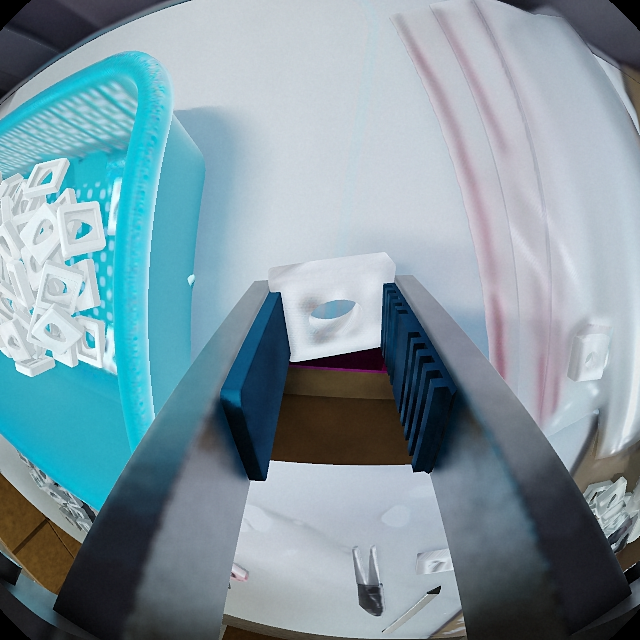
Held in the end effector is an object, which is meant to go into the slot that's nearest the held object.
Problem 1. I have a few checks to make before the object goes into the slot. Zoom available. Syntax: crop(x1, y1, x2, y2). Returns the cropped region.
crop(210, 180, 440, 410)
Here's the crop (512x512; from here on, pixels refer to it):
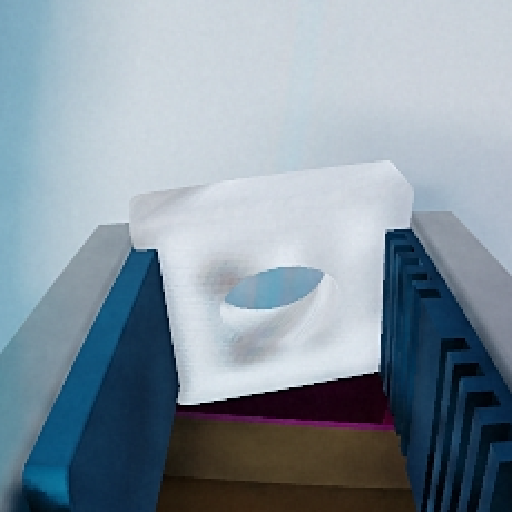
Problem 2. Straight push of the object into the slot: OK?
Not yet. Tilt the object's back end 7° to the right and 8° further from the camera, pivoting on its leading end. Twist it 11° clockwise, as seen from its back end. Then slide it straight in.
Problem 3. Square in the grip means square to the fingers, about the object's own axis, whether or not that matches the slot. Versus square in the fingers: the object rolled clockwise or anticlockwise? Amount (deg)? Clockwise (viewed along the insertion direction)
11° anticlockwise
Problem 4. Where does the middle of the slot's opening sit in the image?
(277, 389)
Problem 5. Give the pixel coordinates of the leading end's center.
(279, 374)
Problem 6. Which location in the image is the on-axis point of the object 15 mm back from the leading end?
(276, 289)
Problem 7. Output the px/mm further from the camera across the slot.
4.3
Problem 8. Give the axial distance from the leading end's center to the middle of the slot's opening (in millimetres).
3.0
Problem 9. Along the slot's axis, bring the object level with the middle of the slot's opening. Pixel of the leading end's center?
(277, 390)
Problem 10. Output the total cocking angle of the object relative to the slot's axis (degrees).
11
